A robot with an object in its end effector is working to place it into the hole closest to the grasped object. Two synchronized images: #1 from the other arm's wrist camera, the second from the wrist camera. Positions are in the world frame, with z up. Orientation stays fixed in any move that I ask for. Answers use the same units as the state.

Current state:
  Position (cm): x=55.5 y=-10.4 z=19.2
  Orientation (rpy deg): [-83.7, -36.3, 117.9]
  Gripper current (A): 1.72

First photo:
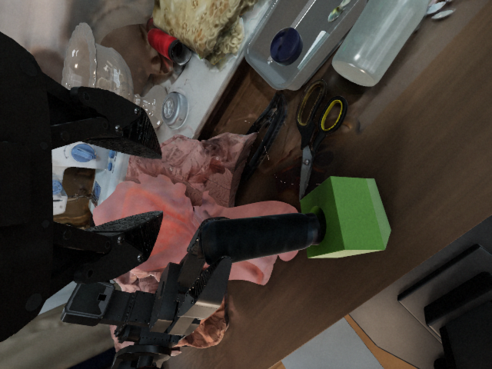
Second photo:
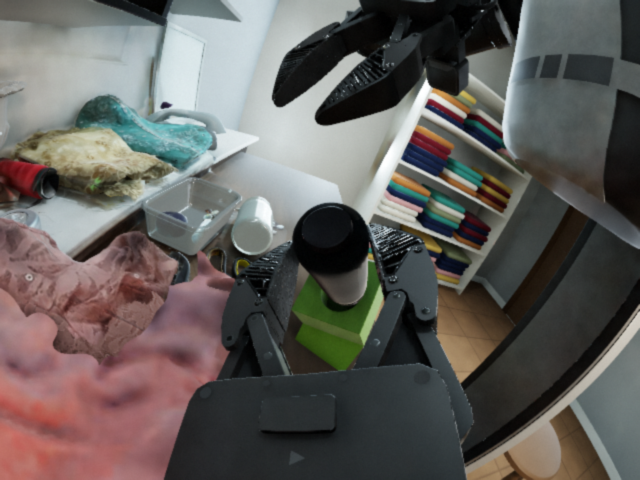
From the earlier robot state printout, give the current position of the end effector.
x=55.5 y=-10.4 z=19.2
